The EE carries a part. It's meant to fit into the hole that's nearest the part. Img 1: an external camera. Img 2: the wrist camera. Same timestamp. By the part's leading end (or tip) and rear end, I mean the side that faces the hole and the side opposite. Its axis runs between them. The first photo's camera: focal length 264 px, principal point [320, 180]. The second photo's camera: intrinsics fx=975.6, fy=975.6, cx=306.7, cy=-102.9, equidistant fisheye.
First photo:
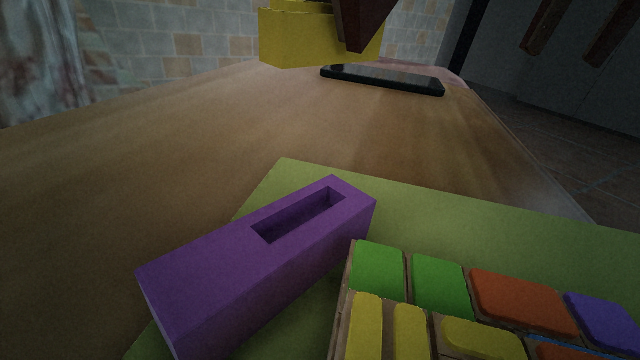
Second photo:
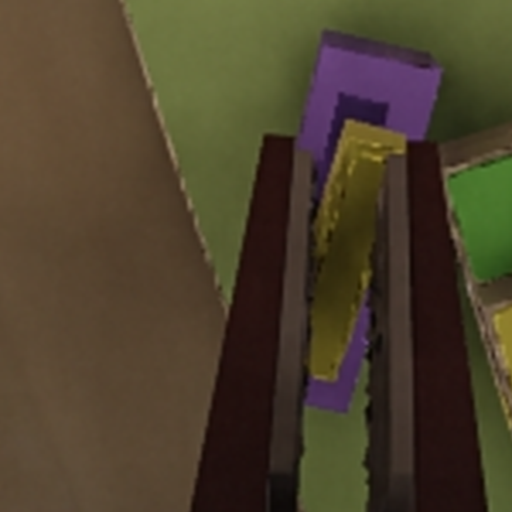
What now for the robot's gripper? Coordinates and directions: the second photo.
Twist the part 3° counterclockwise, as seen from its rear end. Move the part 0.6 mm right and 5.3 mm away from the camera. Then slide it straight in.
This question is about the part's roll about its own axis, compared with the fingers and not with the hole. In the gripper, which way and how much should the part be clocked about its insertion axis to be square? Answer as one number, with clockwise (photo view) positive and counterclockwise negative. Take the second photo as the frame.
-13°
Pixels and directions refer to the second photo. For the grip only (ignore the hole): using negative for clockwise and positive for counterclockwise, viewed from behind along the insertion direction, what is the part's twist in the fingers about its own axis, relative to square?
-13°
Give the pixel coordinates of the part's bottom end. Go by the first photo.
[325, 60]
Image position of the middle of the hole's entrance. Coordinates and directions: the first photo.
[303, 210]
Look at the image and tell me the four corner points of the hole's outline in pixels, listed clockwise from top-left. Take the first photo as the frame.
[249, 226], [327, 185], [346, 197], [269, 244]
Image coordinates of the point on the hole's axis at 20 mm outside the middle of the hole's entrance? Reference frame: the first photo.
[308, 153]
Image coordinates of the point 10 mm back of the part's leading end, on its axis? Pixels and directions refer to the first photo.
[330, 11]
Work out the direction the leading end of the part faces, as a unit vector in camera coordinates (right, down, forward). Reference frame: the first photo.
[-0.10, 0.82, 0.56]
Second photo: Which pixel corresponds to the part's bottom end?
[340, 239]
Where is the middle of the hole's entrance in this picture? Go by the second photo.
[341, 188]
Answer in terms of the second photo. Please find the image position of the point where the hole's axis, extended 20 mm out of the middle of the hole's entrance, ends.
[343, 223]
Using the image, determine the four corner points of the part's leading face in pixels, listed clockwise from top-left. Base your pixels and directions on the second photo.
[346, 118], [405, 134], [334, 350], [278, 335]
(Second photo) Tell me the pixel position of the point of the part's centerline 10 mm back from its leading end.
[341, 267]
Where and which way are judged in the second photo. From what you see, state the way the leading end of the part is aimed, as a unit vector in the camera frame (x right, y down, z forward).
[0.02, 0.00, 1.00]
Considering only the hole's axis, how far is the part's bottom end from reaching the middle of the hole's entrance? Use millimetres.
42.9 mm
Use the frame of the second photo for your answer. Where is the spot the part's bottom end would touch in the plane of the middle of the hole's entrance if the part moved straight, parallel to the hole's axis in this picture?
[337, 159]
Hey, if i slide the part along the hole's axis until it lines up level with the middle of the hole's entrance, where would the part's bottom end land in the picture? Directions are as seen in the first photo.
[309, 201]
